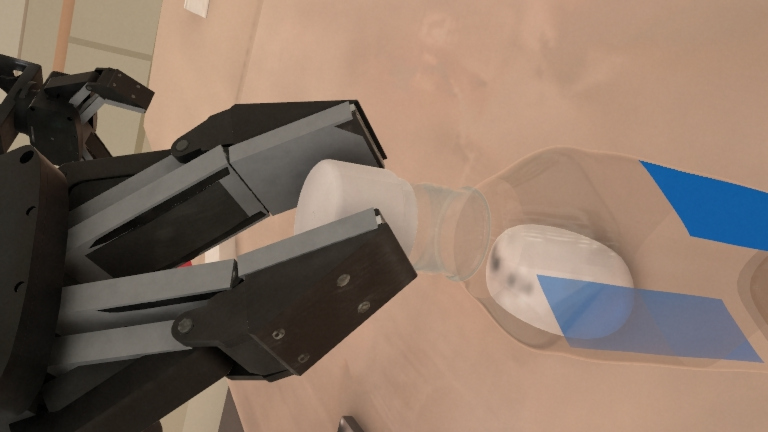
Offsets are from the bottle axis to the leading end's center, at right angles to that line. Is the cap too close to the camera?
Yes.
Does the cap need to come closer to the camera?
No.
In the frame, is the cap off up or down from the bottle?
down
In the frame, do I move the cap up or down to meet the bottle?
up
